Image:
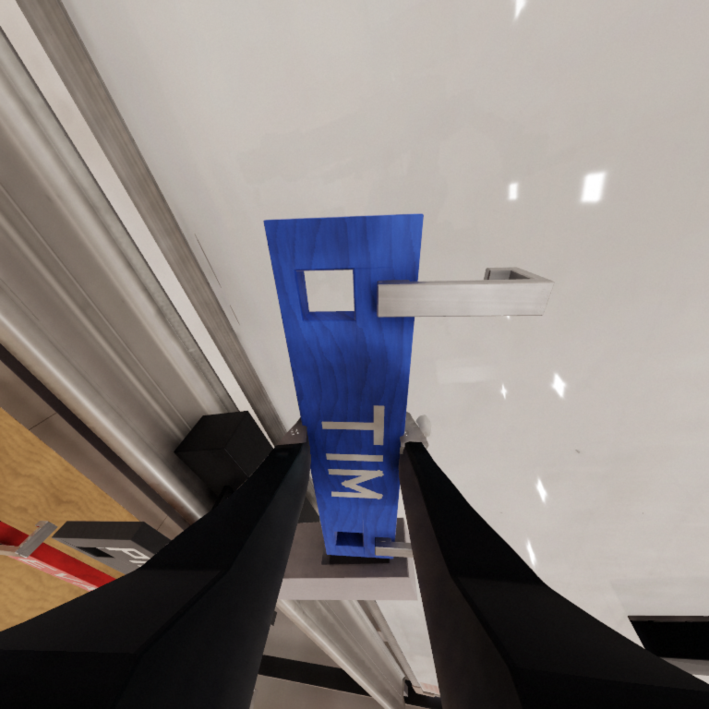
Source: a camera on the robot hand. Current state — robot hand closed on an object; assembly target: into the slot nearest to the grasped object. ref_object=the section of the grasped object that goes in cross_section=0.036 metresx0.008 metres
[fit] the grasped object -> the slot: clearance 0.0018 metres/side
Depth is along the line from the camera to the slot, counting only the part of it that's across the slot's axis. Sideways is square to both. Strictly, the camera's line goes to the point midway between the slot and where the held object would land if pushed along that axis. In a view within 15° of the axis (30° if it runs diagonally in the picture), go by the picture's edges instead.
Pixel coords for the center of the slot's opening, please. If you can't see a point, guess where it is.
(355, 551)

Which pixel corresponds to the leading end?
(360, 548)

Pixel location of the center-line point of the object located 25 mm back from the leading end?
(358, 523)

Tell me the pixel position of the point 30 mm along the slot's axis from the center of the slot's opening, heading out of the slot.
(340, 527)

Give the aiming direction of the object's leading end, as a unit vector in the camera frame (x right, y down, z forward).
[0.04, 0.87, 0.49]

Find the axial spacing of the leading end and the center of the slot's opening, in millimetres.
9.3

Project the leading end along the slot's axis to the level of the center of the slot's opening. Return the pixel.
(363, 555)

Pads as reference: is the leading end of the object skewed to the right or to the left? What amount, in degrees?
0 degrees

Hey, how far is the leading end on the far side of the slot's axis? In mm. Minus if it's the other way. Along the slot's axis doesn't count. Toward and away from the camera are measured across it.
-4.7

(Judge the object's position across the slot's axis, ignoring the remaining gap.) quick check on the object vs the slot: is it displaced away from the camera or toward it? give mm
toward the camera, 4.7 mm

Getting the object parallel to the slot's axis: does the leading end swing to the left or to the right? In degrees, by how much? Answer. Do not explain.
12 degrees right
